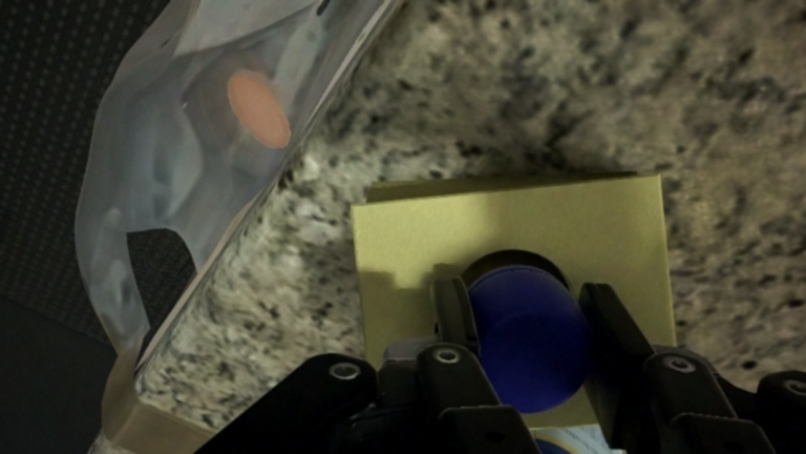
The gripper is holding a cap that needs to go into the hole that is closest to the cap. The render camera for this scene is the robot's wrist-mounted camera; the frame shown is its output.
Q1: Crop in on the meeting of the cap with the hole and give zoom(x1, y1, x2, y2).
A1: zoom(390, 174, 670, 454)
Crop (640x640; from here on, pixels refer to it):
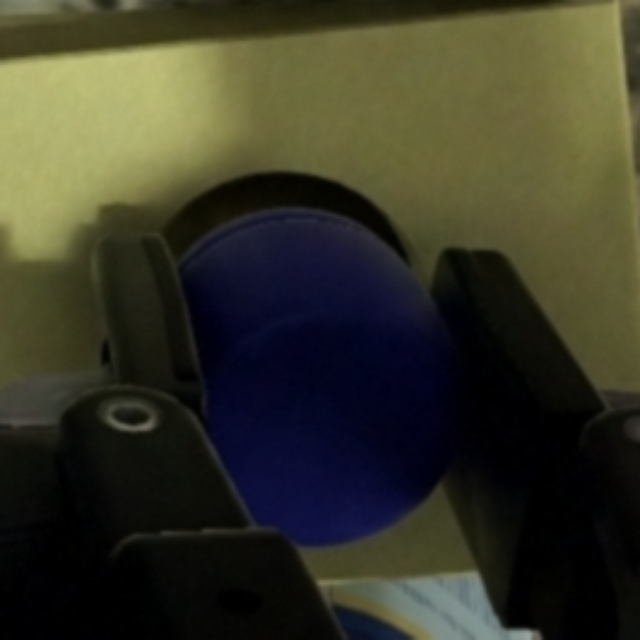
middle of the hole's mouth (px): (280, 321)
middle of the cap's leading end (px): (281, 326)
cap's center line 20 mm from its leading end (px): (317, 413)
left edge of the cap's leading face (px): (149, 331)
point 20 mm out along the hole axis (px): (290, 349)
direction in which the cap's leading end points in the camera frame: [-0.02, -0.31, 0.95]
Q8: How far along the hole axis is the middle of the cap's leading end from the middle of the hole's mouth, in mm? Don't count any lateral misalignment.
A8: Can't tell exactly when looking along the axis: probably 2 to 21 mm. A side view would settle it.
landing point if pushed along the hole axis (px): (279, 319)
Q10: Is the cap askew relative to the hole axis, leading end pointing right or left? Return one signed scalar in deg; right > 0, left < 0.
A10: -7
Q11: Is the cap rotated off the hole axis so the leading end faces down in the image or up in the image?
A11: up
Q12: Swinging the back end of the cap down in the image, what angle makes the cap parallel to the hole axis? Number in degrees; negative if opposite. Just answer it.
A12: -17
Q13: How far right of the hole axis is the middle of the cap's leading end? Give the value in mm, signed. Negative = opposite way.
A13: -0.2
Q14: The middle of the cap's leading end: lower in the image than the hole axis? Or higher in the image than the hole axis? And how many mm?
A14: higher, 0.2 mm
